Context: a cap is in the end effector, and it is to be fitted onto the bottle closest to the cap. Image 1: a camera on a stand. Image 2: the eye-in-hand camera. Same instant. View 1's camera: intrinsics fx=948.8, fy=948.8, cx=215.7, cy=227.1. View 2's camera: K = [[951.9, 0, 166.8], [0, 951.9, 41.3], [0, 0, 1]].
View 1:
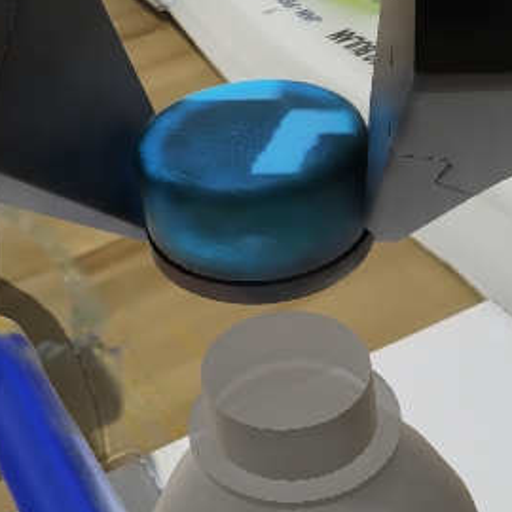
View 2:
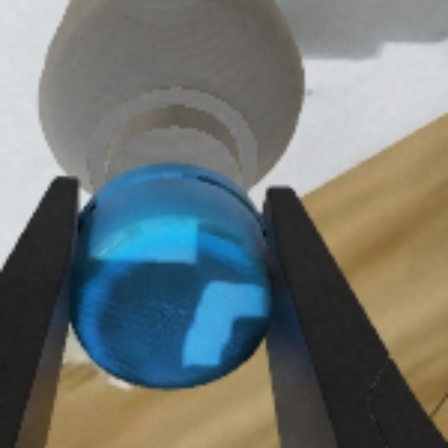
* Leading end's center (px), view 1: x=261, y=229
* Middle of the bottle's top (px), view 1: x=285, y=365
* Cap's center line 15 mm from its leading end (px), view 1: x=251, y=138
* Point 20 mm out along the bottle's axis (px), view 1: x=274, y=263
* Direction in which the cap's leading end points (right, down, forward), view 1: [0.12, 0.80, 0.59]
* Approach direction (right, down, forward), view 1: [0.11, 0.80, 0.58]
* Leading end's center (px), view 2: x=169, y=249
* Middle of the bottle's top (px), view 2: x=172, y=189
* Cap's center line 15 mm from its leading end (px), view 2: x=173, y=306
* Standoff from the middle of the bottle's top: 24 mm
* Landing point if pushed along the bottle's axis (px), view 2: x=163, y=178
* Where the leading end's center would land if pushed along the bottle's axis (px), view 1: x=274, y=354
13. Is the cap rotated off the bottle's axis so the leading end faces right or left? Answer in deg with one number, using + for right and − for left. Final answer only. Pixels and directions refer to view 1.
0
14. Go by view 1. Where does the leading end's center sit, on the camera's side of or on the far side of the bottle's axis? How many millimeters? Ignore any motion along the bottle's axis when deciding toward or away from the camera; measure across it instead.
Far side, 3 mm
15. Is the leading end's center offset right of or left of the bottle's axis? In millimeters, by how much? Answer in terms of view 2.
Left, 2 mm
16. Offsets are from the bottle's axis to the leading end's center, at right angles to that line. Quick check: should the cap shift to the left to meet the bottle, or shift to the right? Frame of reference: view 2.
It should shift to the right.
